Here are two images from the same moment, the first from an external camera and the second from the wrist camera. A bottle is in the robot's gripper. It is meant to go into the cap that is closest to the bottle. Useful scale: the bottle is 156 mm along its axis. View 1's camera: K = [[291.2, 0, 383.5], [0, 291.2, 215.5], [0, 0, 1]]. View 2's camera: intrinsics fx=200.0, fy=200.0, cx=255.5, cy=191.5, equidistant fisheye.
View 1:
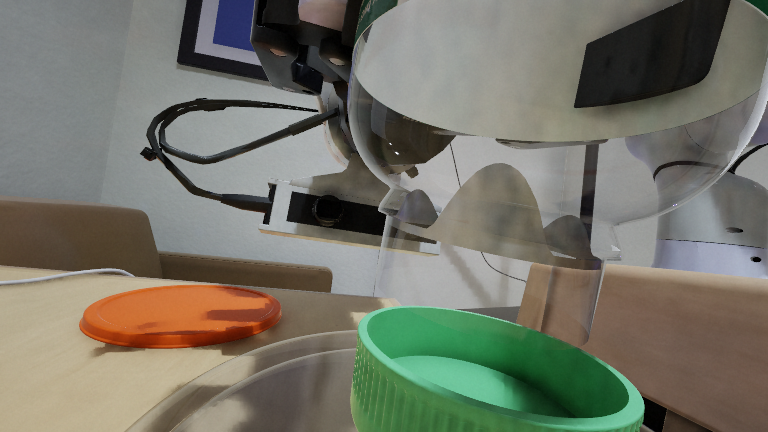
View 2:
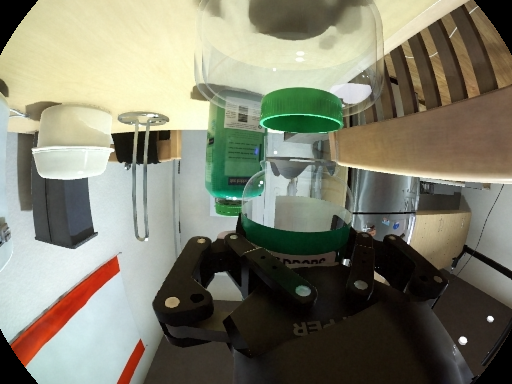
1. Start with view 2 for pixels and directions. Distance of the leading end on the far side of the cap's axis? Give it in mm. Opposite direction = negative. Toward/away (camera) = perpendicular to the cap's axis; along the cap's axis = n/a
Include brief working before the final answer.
View 2: leading end at [301, 137], cap at [301, 124]
View 1: leading end at [471, 295], cap at [479, 344]
Let g be the gap along the axis, d the offset away from view 2's camera, and s the offset to the right in view 2
s ≈ 0.2 mm
In view 2 it looks 9.0 mm out along the axis: 0.98 g + 0.22 d = 9.0
In view 1 it looks -3.5 mm across the axis (right is positive): 0.75 d + 0.66 s = -3.5
Solving: g = 10.3 mm, d = -4.8 mm
=> -4.8

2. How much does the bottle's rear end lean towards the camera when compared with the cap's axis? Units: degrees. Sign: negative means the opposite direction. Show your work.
If it were straight, the bottle would be seen about 81° from end-on
It's seen about 87° from end-on
Its rear end leans 87 - 81 = 6° further from the camera, so its leading end points nearer to the camera
=> -6

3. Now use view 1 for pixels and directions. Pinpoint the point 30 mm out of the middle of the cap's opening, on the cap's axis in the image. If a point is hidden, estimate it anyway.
[494, 221]

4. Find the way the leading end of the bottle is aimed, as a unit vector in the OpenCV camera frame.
[-0.18, 0.98, 0.06]

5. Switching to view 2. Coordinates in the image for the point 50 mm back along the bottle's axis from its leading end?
[297, 208]

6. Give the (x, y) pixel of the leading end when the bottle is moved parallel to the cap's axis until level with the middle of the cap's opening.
[301, 123]

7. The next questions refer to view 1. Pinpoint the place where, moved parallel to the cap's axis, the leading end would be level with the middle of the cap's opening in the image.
[466, 336]

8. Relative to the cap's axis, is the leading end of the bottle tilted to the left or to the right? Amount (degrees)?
left, 5°

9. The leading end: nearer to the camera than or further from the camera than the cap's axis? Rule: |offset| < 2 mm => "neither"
further
